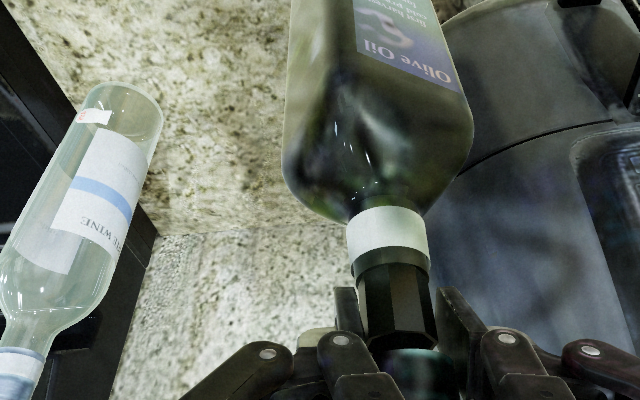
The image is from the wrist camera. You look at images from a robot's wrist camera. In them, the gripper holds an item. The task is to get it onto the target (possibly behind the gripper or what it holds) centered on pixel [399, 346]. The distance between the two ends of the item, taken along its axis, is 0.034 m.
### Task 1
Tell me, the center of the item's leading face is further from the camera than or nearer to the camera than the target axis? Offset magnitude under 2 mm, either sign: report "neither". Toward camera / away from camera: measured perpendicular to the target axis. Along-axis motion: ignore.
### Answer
Nearer
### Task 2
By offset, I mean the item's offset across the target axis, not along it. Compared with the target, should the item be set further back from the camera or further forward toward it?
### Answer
Further back
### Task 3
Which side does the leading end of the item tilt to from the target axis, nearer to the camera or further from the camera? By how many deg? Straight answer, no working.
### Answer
Nearer, 1 degree
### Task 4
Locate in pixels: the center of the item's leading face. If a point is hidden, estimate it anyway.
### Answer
[403, 367]
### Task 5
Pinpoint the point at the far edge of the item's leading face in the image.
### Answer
[405, 383]
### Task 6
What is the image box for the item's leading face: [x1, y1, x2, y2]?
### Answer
[355, 348, 453, 383]
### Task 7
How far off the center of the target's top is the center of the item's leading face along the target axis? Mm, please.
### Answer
9.4 mm
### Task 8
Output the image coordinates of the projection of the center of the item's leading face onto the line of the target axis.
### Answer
[403, 374]
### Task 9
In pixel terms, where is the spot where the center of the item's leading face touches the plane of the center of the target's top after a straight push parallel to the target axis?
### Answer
[400, 339]
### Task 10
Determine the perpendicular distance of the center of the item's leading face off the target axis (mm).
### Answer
5.6 mm
